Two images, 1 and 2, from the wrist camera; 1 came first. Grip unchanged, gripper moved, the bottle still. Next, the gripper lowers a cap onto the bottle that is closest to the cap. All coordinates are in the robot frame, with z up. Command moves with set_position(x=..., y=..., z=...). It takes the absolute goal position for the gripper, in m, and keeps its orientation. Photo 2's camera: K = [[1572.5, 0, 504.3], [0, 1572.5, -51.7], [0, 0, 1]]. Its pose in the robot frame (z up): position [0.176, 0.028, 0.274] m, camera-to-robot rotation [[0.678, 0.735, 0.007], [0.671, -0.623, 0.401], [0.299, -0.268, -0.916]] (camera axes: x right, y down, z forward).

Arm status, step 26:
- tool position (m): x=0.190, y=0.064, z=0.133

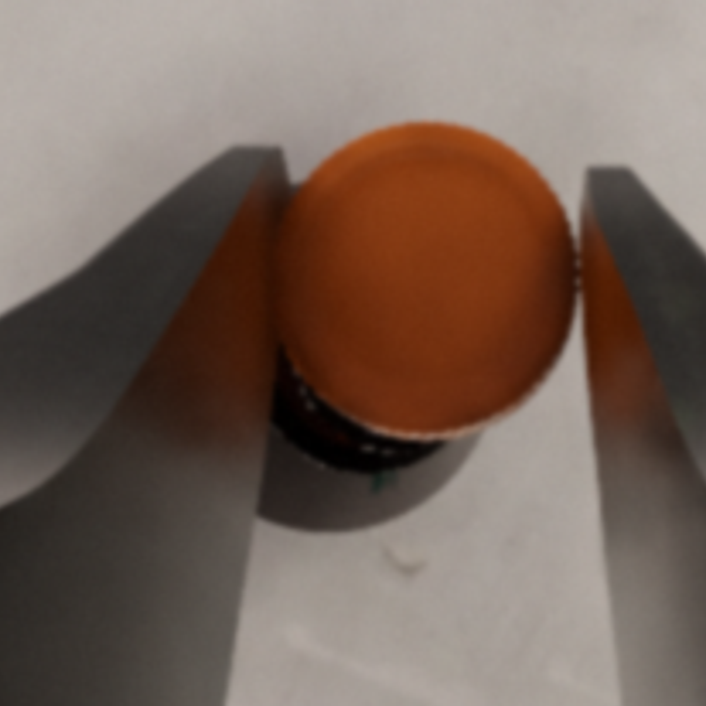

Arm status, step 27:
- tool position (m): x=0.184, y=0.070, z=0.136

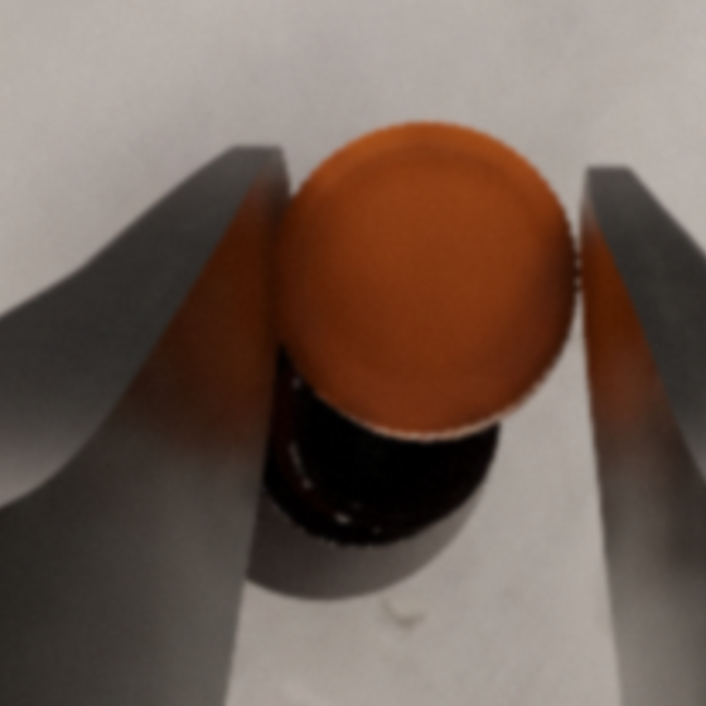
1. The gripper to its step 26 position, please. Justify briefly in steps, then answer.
Now at x=0.184, y=0.070, z=0.136
Move by x=0.006, y=-0.006, z=-0.003
x: 0.184 + 0.006 = 0.190
y: 0.070 - 0.006 = 0.064
z: 0.136 - 0.003 = 0.133
Answer: set_position(x=0.190, y=0.064, z=0.133)
